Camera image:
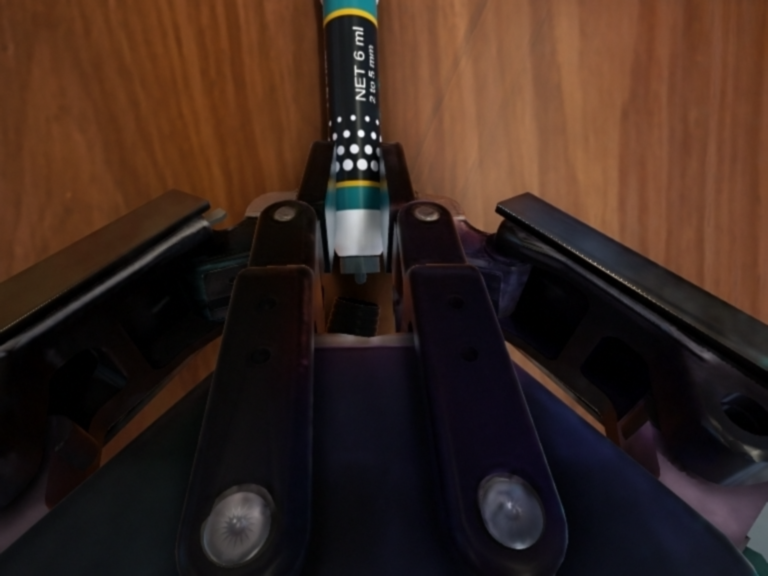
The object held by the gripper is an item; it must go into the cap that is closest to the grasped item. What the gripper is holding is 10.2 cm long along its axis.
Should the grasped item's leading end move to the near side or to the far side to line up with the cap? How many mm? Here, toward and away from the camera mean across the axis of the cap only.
Can't tell exactly from this view: probably between 6.0 mm to the near side and 6.0 mm to the far side. A closer look or another angle would help.
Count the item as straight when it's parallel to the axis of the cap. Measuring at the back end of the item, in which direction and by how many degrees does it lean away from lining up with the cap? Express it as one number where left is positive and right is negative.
+14°
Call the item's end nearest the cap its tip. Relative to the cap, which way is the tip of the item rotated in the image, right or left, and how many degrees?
Right, 14 degrees
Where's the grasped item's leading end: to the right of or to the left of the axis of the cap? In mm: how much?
0.2 mm left
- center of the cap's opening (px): (357, 301)
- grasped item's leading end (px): (360, 284)
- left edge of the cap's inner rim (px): (336, 297)
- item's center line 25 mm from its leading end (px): (357, 206)
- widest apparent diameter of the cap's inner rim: 43 px
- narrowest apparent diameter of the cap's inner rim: 5 px
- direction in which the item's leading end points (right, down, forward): [0.04, 1.00, 0.07]
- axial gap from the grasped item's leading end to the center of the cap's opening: 6.0 mm
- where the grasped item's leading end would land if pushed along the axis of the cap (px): (357, 301)
